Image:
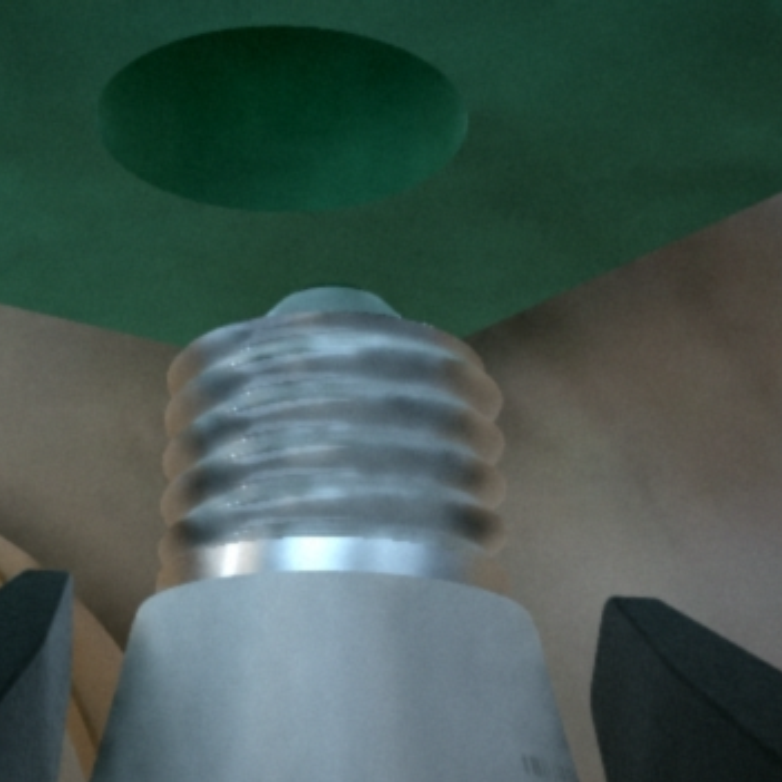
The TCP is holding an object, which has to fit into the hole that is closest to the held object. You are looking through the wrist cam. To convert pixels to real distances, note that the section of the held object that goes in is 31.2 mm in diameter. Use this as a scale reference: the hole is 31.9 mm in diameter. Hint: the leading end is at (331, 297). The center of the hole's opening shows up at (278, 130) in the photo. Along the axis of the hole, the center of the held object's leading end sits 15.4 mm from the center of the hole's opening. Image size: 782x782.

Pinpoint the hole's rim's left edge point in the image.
(96, 129)
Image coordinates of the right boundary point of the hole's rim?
(466, 131)
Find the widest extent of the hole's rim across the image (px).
372 px
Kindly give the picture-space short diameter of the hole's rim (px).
187 px
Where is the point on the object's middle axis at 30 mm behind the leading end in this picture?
(331, 657)
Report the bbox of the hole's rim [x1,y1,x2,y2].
[95, 25, 466, 212]
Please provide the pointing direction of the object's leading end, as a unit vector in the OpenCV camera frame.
[0.05, -0.92, 0.38]
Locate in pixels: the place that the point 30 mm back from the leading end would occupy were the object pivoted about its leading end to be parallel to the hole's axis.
(324, 661)
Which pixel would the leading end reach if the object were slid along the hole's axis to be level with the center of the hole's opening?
(334, 131)
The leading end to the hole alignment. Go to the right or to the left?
Left
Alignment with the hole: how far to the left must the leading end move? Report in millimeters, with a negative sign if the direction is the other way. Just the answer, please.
5
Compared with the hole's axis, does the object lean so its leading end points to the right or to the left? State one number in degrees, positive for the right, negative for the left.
-1
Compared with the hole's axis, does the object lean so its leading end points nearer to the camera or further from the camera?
Further
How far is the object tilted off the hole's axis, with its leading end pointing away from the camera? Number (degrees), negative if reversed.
4
